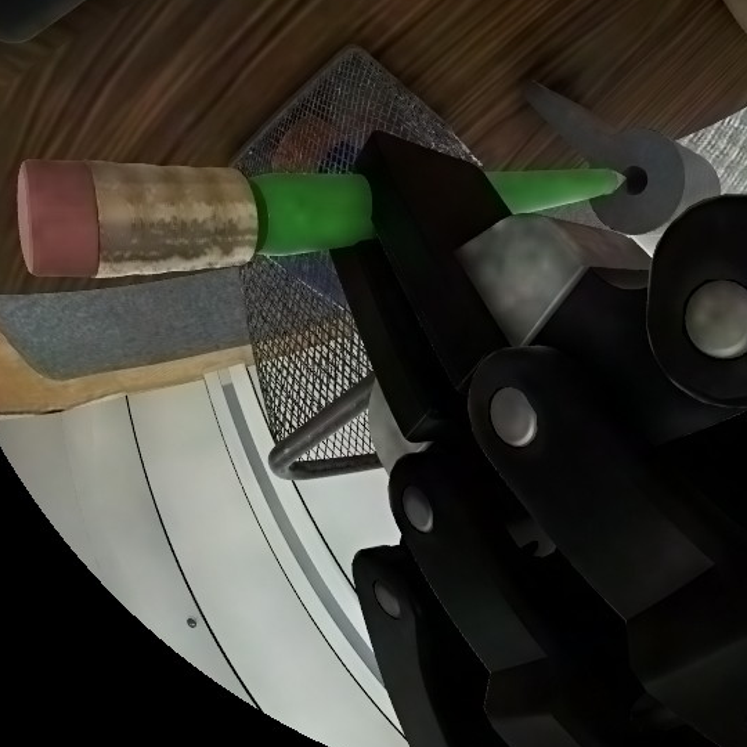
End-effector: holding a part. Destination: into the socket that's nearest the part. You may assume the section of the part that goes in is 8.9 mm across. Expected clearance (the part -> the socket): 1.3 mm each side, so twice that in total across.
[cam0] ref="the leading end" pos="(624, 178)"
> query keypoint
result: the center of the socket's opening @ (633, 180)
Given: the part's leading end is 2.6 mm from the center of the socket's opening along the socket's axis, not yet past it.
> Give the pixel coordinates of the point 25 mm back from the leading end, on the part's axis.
(605, 181)
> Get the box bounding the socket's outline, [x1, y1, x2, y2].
[620, 165, 647, 195]
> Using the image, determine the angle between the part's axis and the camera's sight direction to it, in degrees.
15
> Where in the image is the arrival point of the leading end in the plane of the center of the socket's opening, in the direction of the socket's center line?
(627, 179)
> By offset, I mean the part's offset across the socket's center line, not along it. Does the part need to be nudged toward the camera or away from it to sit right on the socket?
Toward it
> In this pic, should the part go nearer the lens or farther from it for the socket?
Nearer
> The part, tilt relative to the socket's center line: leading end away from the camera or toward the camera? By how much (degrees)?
12° away
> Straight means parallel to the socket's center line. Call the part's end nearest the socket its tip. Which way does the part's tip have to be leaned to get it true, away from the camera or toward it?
Toward
